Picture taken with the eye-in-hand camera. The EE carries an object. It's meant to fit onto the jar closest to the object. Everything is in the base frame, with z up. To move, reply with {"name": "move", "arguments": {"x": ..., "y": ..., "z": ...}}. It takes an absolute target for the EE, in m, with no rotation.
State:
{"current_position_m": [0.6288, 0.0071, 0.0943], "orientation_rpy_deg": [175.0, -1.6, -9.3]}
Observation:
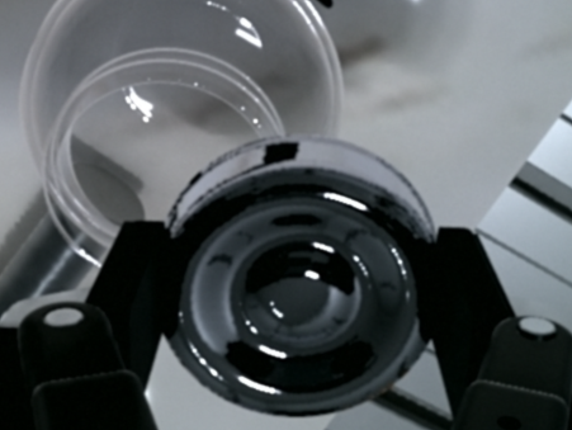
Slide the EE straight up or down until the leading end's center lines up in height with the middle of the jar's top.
{"name": "move", "arguments": {"x": 0.6288, "y": 0.0071, "z": 0.0809}}
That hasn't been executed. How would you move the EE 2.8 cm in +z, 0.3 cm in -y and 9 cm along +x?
{"name": "move", "arguments": {"x": 0.7188, "y": 0.0041, "z": 0.1223}}
